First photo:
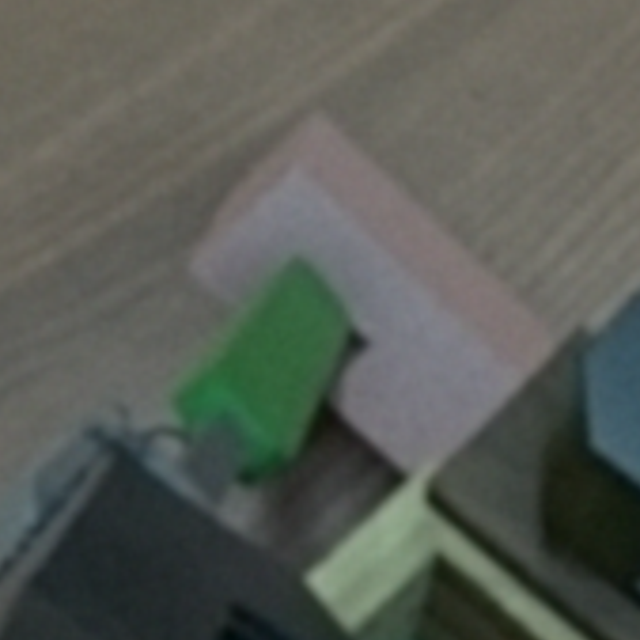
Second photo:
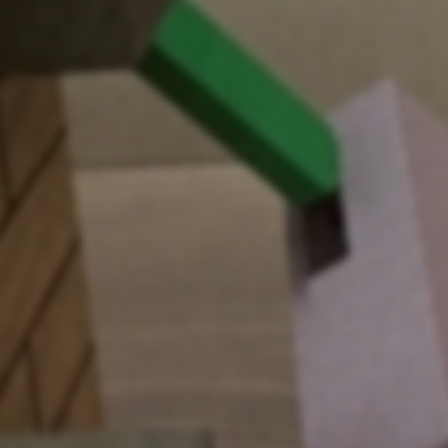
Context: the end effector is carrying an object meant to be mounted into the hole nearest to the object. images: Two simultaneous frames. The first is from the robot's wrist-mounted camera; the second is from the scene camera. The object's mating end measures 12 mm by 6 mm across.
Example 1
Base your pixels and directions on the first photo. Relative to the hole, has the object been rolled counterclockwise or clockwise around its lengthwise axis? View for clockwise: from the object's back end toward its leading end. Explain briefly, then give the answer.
Across its leading end, its midline runs from [288, 268] to [333, 324]
Matched to the hole, that would run from [285, 270] to [336, 321]
So it's rolled about 6° clockwise
=> Clockwise
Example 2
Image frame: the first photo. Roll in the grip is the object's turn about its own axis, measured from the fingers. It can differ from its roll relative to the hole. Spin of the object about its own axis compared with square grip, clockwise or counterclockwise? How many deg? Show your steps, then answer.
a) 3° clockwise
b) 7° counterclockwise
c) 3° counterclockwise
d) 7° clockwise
Across its leading end, its midline runs from [288, 268] to [333, 324]
Square in the fingers, that would run from [284, 271] to [336, 321]
So it's rolled about 7° clockwise
=> d
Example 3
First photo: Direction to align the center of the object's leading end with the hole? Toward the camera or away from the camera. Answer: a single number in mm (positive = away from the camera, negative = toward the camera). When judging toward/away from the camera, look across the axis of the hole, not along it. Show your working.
The first photo: leading end at [310, 296], hole at [320, 330]
The second photo: leading end at [324, 175], hole at [324, 228]
Let g be the gap along the axis, d the offset away from the first photo's camera, and s the offset to the right in the first photo
s ≈ -2.3 mm
In the first photo it looks -4.3 mm out along the axis: 0.3 g + 0.95 d + 0.02 s = -4.3
In the second photo it looks 4.1 mm out along the axis: 0.75 g + 0.04 d - 0.66 s = 4.1
Solving: g = 3.7 mm, d = -5.7 mm
=> 5.7
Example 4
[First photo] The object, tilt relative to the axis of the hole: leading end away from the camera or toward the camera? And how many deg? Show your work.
If it were straight, the object would be seen about 16° from end-on
It's seen about 14° from end-on
Its back end leans 16 - 14 = 2° toward the camera, so its leading end points away from the camera
=> Away, 2°
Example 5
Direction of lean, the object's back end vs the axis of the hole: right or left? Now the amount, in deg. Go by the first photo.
Left, 4°
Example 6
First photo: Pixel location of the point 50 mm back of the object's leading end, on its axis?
[247, 400]
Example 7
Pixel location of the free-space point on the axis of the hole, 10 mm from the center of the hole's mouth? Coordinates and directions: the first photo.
[315, 352]
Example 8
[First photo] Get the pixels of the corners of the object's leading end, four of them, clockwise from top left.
[271, 281], [305, 255], [350, 311], [316, 337]
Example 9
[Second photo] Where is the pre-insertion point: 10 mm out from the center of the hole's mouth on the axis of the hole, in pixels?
[279, 194]
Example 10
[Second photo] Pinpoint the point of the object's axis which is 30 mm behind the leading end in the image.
[182, 53]
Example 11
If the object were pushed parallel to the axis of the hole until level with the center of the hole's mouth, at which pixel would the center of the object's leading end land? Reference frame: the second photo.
[340, 188]
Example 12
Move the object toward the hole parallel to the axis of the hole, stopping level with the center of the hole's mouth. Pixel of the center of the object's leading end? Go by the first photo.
[312, 289]
